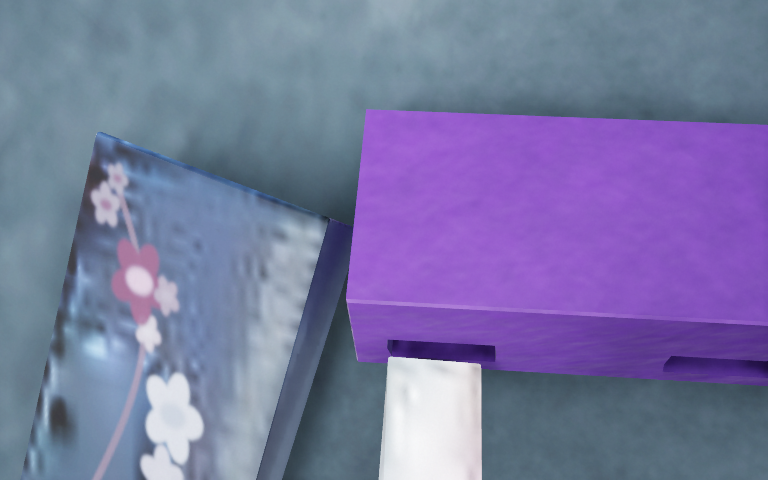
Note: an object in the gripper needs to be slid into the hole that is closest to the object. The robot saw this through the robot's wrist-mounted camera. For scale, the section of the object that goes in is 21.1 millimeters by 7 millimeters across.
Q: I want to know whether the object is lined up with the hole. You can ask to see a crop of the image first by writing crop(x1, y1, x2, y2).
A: crop(330, 270, 540, 480)
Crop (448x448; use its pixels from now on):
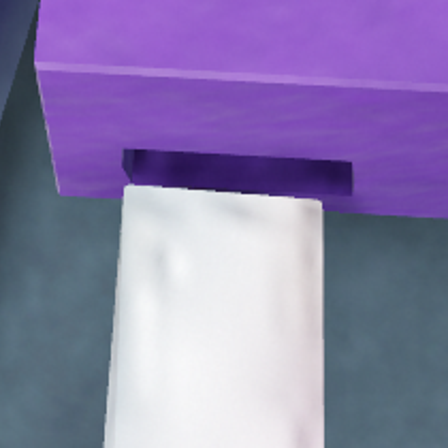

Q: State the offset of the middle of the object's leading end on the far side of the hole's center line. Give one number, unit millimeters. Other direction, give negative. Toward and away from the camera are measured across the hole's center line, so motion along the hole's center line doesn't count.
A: 0
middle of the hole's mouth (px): [238, 172]
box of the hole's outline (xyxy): [122, 148, 354, 195]
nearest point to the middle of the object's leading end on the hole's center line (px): [237, 205]

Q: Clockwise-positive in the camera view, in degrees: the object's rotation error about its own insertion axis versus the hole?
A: 7°

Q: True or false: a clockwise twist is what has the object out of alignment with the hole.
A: True
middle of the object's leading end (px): [222, 203]
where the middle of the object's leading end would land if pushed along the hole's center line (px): [223, 171]
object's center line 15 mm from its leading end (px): [216, 351]
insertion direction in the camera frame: [0.08, -0.88, 0.48]
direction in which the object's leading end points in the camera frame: [0.07, -0.87, 0.48]
